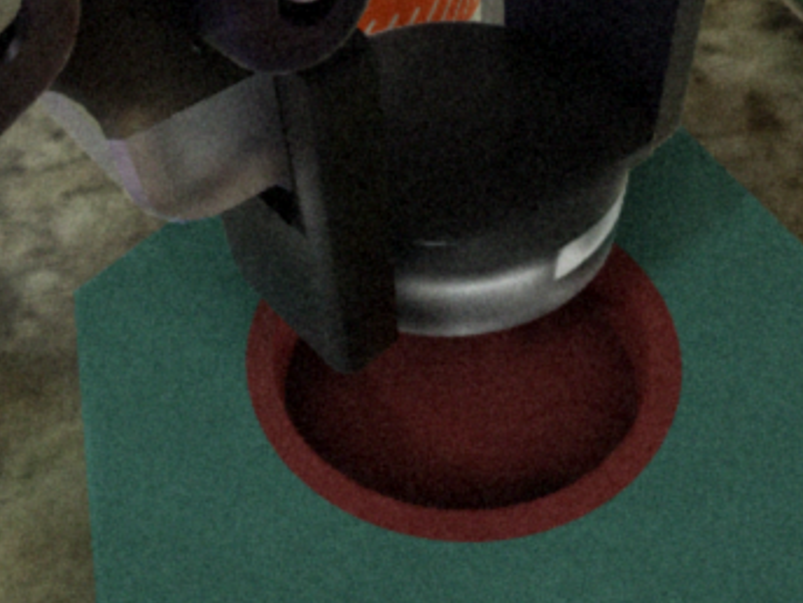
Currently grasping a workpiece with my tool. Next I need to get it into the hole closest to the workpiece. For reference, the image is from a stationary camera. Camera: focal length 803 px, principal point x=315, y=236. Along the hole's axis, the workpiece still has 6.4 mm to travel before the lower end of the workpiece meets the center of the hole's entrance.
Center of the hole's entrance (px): x=453, y=334
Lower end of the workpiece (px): x=444, y=206
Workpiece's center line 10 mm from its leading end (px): x=443, y=143
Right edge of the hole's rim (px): x=646, y=333
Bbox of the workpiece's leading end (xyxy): [282, 105, 616, 338]
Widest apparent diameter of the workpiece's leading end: 333 px
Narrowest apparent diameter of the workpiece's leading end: 233 px
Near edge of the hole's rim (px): x=458, y=510
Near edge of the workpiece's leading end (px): x=447, y=339
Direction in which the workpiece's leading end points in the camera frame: [0.12, 0.69, 0.72]
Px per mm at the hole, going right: 8.8
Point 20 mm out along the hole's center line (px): x=450, y=210
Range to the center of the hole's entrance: 9.5 cm
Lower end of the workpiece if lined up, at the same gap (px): x=452, y=299
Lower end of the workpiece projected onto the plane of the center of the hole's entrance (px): x=445, y=242
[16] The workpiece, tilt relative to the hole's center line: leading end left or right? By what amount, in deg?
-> Left, 1 degree
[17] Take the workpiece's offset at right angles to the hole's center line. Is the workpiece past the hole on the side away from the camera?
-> Yes
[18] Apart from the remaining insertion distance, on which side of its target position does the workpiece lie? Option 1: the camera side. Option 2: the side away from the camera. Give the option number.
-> 2
